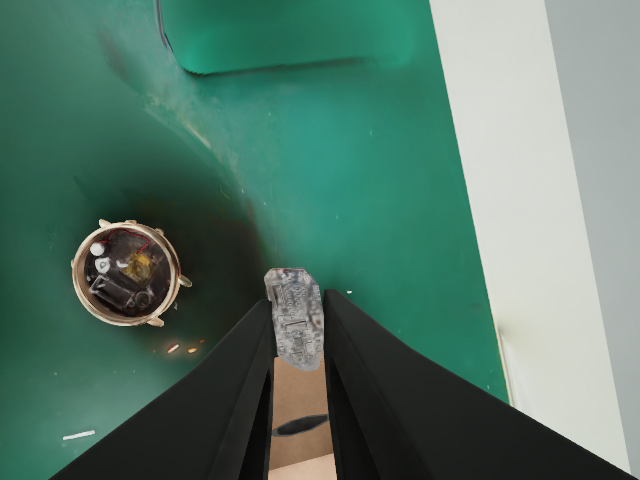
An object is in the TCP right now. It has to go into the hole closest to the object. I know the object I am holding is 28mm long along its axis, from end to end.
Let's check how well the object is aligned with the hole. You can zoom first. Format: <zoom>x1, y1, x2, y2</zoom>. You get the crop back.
<zoom>140, 190, 430, 480</zoom>
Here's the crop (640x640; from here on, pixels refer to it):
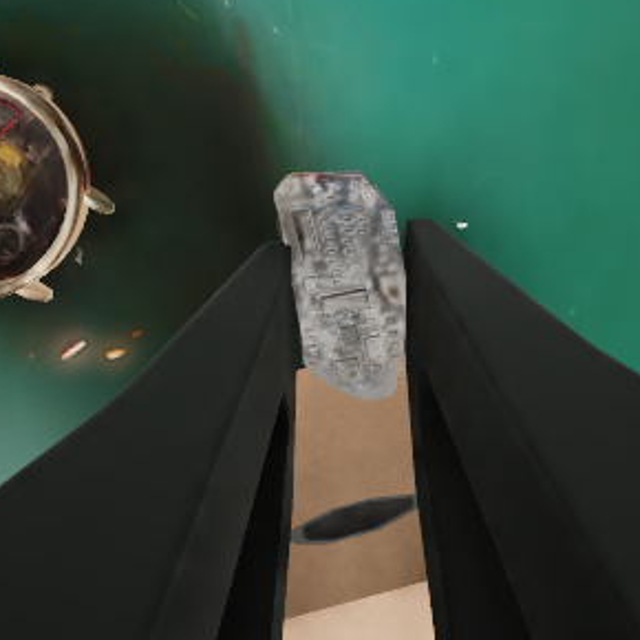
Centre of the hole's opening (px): (358, 518)
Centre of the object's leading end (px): (374, 397)
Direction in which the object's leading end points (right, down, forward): [0.17, 0.93, 0.33]
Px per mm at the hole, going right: 8.2
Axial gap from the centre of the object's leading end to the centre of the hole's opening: 20.5 mm
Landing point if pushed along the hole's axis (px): (422, 526)

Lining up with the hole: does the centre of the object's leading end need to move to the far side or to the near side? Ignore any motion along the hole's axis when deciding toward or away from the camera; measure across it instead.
Far side

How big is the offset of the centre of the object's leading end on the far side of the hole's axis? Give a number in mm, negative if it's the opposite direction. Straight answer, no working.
-5.6

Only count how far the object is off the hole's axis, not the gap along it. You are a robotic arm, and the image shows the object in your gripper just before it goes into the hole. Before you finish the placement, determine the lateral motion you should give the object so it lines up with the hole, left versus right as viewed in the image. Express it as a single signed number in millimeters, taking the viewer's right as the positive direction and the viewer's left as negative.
-6.9 mm

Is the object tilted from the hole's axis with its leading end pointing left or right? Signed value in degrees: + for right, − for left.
-5.9

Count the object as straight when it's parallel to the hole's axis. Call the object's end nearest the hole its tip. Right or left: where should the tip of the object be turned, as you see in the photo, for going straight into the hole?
right

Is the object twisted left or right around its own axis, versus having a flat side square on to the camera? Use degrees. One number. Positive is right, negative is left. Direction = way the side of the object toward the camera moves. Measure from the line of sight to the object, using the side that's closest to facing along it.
-6.9
